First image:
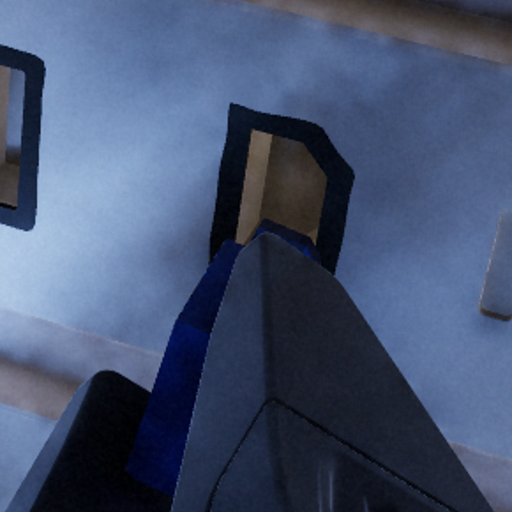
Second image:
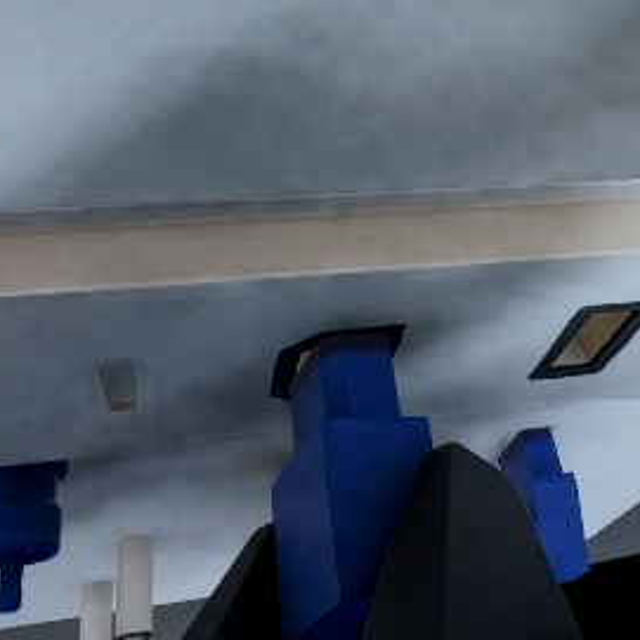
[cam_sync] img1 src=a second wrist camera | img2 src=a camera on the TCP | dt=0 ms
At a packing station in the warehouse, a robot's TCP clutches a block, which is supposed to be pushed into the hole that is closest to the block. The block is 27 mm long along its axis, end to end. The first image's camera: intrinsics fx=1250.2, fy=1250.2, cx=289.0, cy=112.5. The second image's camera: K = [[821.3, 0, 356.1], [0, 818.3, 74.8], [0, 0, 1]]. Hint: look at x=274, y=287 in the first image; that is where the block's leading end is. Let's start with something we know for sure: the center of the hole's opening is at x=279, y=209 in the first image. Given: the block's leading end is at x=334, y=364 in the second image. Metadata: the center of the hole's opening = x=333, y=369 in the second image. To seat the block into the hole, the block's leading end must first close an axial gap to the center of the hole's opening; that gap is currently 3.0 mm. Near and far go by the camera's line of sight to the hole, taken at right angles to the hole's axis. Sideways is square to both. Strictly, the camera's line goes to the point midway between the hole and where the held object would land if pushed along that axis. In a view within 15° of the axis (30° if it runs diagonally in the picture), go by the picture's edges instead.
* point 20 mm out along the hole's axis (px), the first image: x=224, y=293
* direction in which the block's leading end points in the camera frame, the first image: [0.26, -0.38, 0.89]
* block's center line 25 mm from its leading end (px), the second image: x=363, y=602
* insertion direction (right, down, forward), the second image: [-0.16, -0.74, 0.65]
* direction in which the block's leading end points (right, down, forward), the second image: [-0.14, -0.73, 0.67]
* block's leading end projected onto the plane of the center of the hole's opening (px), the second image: x=330, y=341
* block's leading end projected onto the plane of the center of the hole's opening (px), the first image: x=281, y=275
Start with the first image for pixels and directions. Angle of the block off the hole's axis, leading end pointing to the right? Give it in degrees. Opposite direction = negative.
-1.5
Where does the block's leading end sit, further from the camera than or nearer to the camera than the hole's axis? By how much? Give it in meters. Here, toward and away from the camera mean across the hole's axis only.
further, 0.0077 m
